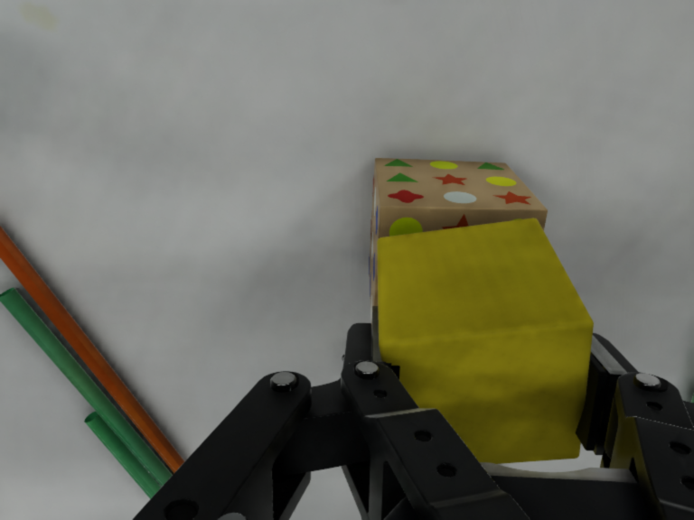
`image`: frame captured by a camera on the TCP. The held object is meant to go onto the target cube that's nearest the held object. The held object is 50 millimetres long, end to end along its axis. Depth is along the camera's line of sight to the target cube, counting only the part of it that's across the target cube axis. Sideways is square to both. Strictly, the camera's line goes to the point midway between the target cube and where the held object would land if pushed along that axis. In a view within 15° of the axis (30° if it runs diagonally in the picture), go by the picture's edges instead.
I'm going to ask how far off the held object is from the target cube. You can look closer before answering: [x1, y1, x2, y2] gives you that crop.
[300, 120, 630, 450]
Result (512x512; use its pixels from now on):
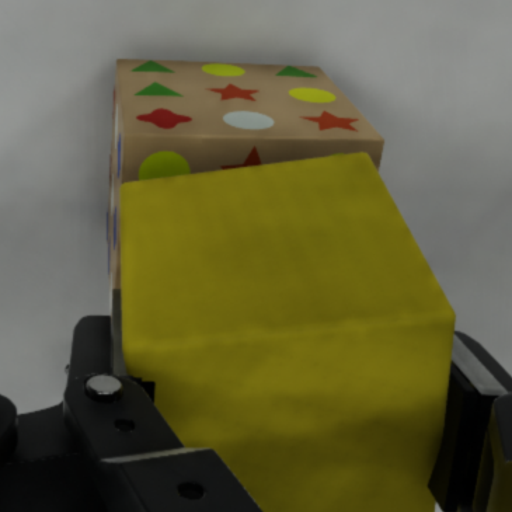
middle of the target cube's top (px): [241, 252]
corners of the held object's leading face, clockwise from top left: [118, 180], [368, 148], [363, 338], [147, 359]
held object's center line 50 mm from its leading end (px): [289, 443]
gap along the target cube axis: 3.7 mm
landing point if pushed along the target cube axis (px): [244, 255]
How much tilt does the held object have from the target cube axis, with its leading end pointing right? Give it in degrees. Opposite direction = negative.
4
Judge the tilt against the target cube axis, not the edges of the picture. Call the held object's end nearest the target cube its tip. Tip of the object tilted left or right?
Right
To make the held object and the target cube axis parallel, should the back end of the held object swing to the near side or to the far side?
near side
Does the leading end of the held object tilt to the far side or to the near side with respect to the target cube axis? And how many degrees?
near side, 5 degrees
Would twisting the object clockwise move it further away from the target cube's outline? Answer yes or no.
No
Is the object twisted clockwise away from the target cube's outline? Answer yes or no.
No
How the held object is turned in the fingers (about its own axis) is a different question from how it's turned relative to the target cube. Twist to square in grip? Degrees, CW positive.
+10°
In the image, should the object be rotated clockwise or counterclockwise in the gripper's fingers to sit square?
clockwise
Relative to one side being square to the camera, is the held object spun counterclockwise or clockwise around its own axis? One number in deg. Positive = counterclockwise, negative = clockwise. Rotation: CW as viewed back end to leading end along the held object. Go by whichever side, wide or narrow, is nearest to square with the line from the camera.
-7
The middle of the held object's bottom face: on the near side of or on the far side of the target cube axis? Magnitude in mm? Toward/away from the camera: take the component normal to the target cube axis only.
far side, 1.0 mm
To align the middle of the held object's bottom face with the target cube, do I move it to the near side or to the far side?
near side
